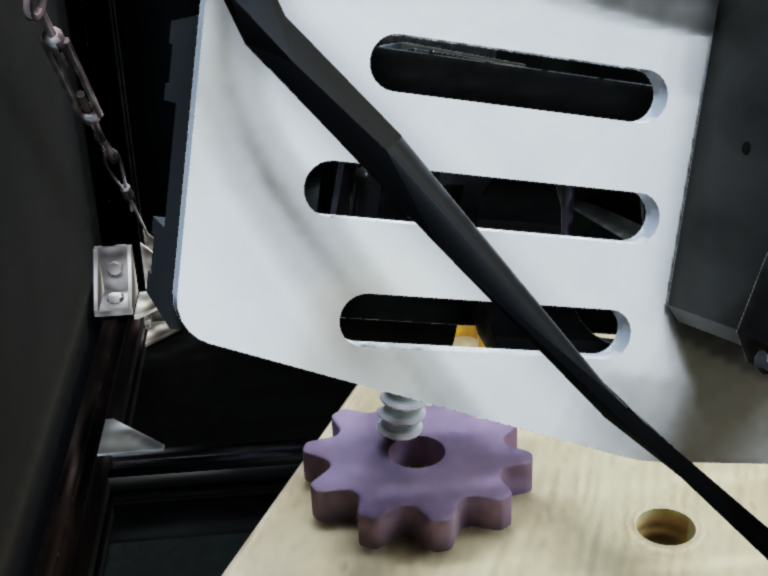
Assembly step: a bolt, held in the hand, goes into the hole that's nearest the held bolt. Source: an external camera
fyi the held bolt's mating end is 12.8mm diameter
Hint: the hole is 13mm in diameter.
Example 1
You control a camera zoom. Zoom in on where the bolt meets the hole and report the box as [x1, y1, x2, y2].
[340, 360, 510, 530]
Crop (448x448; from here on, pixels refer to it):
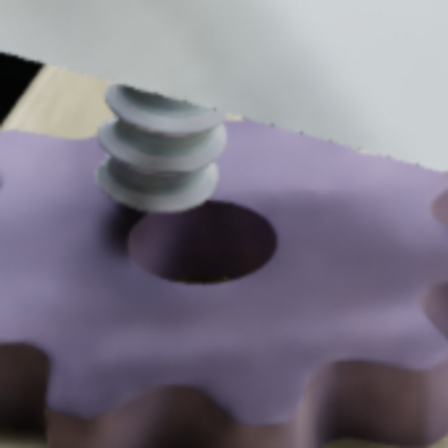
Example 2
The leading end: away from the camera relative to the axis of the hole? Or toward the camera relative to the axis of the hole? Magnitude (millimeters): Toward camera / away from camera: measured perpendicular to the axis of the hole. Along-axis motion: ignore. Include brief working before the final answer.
Leading end at [153, 187], hole at [202, 240]
Gap along the axis ≈ 3.7 mm
Pushed straight in, it lands at [154, 221]
Its miss has a component of 19.7 px away from the camera
Scale that way ≈ 6.23 px/mm
Offset = 19.7 / 6.23 = 3.2 mm
Answer: Away, 3.2 mm
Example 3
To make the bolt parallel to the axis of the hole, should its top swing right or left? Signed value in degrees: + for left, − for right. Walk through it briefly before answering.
Leading end at [153, 187]
10 mm back along its center line: [174, 91]
If it were straight, that would be at [150, 92]
The difference has a component of 23.4 px right
At about 11.29 px/mm, that's 23.4 / 11.29 = 2.1 mm
Its top leans asin(2.1 / 10) = 12° that way, so its leading end points left
Answer: 12
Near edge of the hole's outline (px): [204, 283]
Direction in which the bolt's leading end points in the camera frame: [-0.17, 0.90, 0.40]
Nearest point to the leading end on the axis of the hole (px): [201, 205]
